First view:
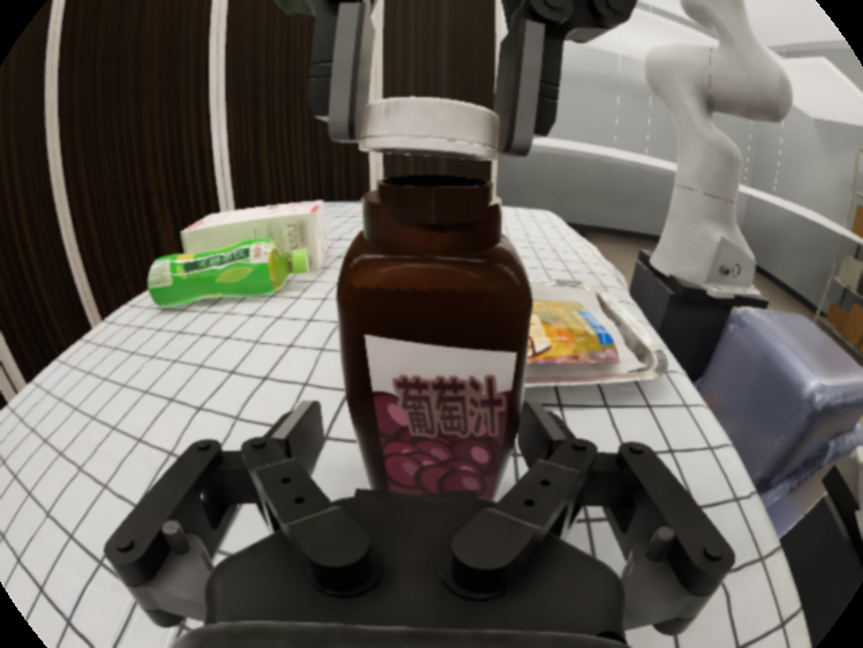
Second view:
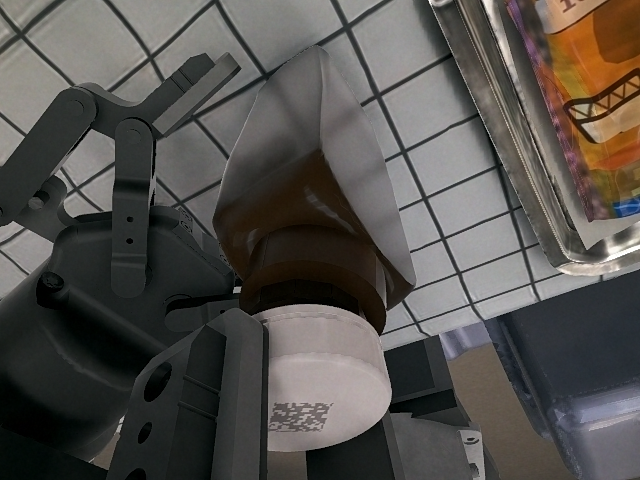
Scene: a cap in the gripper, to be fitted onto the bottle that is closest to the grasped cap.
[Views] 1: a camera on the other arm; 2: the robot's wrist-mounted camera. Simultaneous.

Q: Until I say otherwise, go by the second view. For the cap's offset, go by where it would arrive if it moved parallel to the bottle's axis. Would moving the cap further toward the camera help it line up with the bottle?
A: No

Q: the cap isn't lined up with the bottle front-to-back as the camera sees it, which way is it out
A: forward, toward the camera

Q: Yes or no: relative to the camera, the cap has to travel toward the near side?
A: No

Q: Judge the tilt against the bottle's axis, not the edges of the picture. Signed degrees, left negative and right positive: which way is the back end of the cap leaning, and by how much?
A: +6°

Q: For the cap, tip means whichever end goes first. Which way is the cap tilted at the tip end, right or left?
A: Left

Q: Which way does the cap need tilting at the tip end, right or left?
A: Right
